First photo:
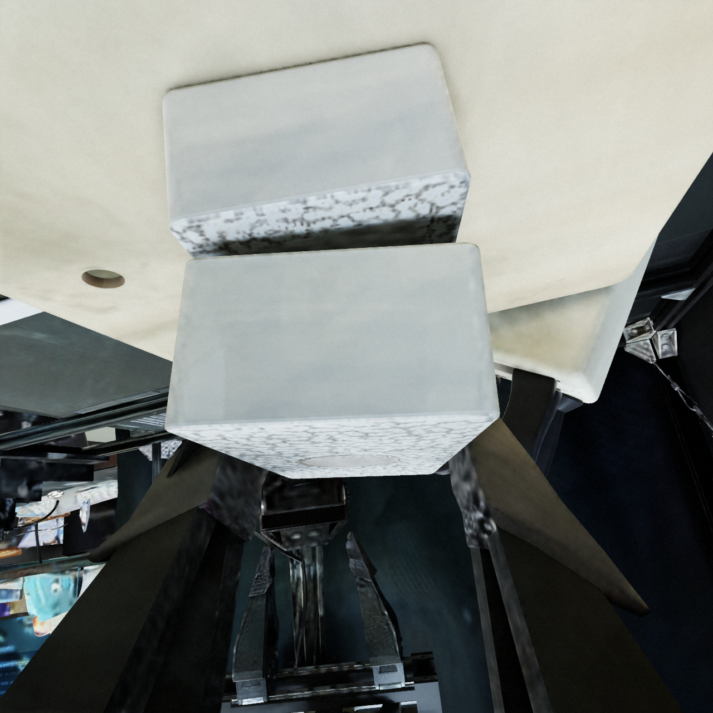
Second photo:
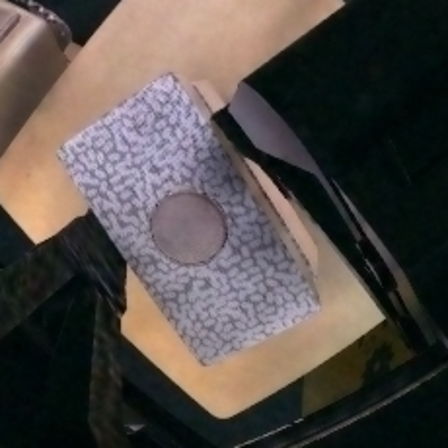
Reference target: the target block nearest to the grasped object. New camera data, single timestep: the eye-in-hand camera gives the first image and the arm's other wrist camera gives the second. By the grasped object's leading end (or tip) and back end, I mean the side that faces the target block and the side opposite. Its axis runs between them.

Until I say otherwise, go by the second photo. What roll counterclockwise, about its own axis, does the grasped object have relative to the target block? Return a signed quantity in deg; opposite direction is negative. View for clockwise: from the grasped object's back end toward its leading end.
-1.2

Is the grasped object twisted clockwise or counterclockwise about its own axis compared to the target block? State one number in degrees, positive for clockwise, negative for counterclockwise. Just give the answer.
1.2

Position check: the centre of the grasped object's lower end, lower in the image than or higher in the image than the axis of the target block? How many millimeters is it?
2.6 mm higher

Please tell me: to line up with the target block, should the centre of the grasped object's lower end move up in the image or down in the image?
Down

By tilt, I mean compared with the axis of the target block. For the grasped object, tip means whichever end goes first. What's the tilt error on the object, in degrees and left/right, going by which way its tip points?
5.9° left

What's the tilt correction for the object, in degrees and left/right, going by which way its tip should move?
5.9° right

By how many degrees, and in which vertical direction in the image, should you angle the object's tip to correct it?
2.3° up

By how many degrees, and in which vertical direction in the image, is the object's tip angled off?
2.3° down

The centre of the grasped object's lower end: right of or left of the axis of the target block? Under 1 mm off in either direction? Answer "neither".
Left

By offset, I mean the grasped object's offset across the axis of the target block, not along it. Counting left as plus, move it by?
-1.5 mm

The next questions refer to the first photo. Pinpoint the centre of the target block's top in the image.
(345, 316)

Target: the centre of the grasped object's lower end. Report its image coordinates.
(349, 349)

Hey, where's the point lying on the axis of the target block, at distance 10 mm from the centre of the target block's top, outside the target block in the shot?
(352, 367)

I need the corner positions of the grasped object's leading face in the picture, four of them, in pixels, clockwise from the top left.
(179, 256), (482, 239), (427, 391), (290, 397)

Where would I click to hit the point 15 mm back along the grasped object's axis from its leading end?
(351, 426)

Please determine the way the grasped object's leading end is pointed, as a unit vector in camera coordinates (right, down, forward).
[-0.03, -0.94, 0.33]

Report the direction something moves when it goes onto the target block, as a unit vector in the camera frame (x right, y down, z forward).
[-0.14, -0.94, 0.31]

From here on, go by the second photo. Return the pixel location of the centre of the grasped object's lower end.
(199, 211)

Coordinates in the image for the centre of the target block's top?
(208, 214)

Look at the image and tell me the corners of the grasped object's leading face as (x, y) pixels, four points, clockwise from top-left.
(83, 141), (185, 71), (313, 277), (210, 330)

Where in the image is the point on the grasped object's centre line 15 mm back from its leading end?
(192, 227)

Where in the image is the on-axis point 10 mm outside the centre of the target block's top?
(201, 225)

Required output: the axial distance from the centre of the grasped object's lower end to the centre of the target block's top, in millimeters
5.4

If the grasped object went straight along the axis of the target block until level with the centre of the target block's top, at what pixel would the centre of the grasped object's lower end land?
(203, 205)

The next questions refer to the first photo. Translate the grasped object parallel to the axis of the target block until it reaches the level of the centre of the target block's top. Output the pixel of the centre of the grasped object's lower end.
(345, 323)
